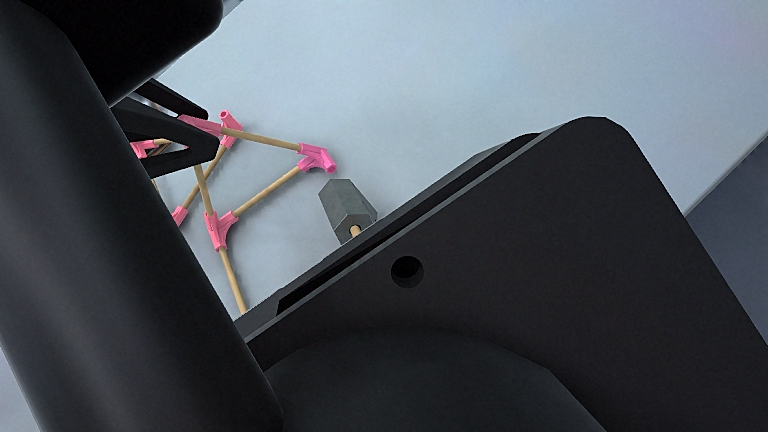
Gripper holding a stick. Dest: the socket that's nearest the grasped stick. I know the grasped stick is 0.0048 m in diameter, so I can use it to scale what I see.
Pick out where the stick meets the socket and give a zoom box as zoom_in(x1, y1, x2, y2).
zoom_in(300, 190, 400, 290)
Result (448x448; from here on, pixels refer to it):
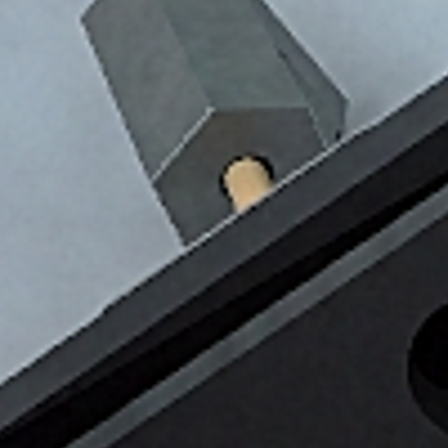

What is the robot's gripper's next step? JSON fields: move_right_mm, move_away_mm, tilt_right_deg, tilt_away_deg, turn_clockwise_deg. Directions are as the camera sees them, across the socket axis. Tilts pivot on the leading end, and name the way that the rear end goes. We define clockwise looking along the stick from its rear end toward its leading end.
{"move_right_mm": 0.0, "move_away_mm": 2.9, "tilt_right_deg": 0, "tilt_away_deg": 6, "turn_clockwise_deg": 0}
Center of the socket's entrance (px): (246, 179)
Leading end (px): (244, 175)
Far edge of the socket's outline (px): (256, 199)
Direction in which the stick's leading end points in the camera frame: [-0.31, -0.49, 0.82]
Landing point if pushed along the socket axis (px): (238, 162)
